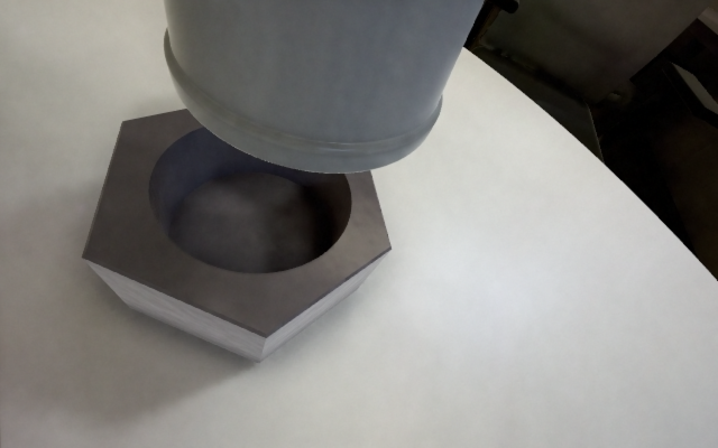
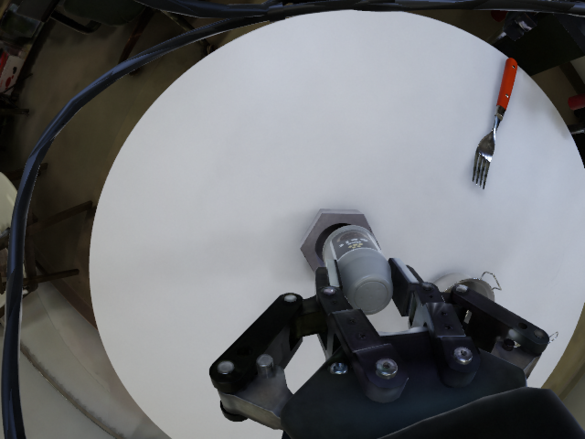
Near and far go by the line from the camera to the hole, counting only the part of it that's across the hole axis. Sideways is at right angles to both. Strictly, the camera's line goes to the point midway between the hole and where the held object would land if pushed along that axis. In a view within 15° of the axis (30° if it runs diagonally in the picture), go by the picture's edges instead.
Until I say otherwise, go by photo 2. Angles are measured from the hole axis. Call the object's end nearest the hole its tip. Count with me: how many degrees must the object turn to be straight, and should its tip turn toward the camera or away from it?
3.7 degrees, away from the camera.
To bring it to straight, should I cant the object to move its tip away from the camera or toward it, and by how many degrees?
Tip away from the camera, 3.7°
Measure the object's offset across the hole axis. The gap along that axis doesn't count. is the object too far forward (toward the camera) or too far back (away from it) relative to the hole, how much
too far forward, 5.5 mm
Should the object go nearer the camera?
No
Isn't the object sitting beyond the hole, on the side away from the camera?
No
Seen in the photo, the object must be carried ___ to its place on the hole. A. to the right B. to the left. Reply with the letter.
B
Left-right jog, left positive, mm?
5.7 mm
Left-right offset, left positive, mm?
-5.7 mm
